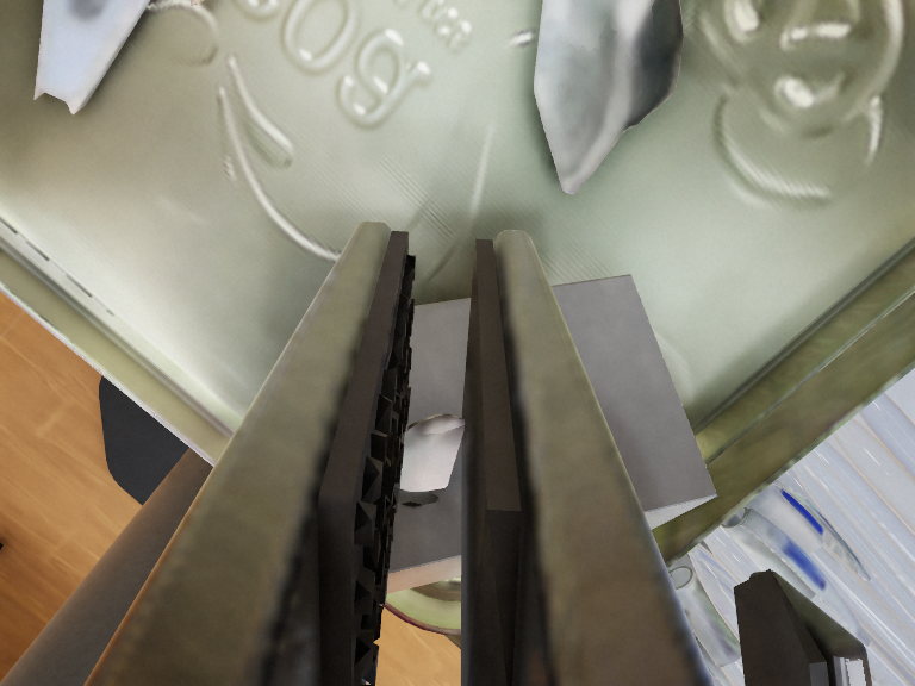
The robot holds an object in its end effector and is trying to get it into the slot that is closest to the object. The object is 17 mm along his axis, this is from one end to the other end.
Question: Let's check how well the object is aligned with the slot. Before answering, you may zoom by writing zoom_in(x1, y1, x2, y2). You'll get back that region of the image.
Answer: zoom_in(250, 350, 540, 640)
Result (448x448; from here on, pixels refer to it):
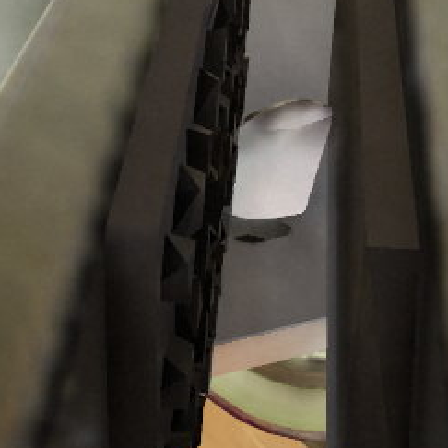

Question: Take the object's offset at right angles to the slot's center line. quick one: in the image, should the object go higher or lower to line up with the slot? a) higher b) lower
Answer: a

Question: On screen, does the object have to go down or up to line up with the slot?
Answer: Up

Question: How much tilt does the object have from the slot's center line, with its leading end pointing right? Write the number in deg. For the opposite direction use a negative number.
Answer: -2

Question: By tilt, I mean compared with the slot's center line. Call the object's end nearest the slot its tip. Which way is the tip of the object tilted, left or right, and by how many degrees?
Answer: Left, 2 degrees

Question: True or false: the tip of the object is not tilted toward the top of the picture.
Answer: True

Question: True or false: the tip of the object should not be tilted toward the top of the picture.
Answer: False

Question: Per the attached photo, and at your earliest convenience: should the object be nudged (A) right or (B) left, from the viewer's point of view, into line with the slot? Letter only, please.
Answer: A

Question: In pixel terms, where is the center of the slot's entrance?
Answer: [254, 228]

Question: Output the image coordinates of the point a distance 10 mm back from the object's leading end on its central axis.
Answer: [278, 153]

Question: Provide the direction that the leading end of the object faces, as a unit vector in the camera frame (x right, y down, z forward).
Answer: [-0.18, 0.62, 0.76]

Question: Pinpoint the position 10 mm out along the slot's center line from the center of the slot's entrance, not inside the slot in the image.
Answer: [264, 204]

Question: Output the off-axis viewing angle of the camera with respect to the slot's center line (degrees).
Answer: 15

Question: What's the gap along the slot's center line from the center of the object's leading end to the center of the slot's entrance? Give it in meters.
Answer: Can't tell exactly from nearly end-on: roughly 0.025 to 0.039 m. A side view would help.

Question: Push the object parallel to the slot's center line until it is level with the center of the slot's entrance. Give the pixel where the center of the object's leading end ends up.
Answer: [229, 283]

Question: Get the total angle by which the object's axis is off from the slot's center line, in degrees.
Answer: 14
